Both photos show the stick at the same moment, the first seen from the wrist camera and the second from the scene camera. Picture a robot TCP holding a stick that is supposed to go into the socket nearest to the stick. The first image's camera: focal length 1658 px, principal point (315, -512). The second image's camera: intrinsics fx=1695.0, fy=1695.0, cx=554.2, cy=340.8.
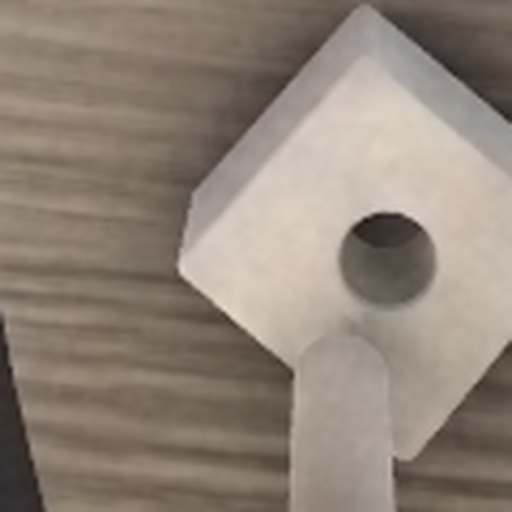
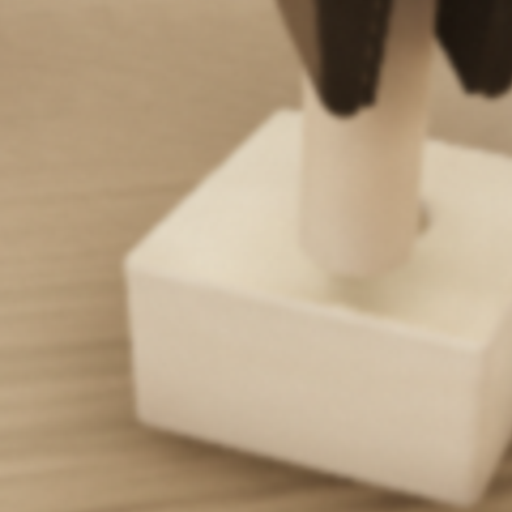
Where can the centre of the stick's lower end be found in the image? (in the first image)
(340, 375)
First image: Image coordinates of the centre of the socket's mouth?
(387, 263)
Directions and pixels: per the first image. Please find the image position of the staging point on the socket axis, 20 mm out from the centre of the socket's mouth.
(391, 374)
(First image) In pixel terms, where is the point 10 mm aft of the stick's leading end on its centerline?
(341, 446)
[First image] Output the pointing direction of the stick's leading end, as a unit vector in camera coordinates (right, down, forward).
[0.01, -0.10, 0.99]
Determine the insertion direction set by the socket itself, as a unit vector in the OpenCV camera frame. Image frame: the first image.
[0.03, -0.01, 1.00]
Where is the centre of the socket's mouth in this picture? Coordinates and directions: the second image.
(374, 211)
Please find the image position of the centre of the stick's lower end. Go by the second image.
(356, 244)
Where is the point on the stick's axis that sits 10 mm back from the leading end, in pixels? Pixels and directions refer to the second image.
(363, 134)
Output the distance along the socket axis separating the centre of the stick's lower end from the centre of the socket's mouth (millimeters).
3.2
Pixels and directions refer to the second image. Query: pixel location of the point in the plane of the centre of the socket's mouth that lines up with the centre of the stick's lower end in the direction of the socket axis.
(356, 279)
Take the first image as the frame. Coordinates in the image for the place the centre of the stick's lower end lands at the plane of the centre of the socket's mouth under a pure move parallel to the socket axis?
(341, 357)
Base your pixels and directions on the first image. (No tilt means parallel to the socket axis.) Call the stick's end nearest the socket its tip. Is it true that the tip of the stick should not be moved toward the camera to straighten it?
Yes
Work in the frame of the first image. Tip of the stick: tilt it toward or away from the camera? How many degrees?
Away, 5°
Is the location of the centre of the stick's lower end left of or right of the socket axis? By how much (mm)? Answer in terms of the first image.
4.7 mm left
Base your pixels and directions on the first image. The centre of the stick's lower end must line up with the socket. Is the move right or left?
right
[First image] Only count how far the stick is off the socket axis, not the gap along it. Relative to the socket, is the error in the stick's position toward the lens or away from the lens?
Away from the lens
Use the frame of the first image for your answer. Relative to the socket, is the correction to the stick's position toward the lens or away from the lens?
Toward the lens
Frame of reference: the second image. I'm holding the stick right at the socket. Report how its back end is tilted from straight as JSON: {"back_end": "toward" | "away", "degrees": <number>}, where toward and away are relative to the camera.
{"back_end": "toward", "degrees": 5}
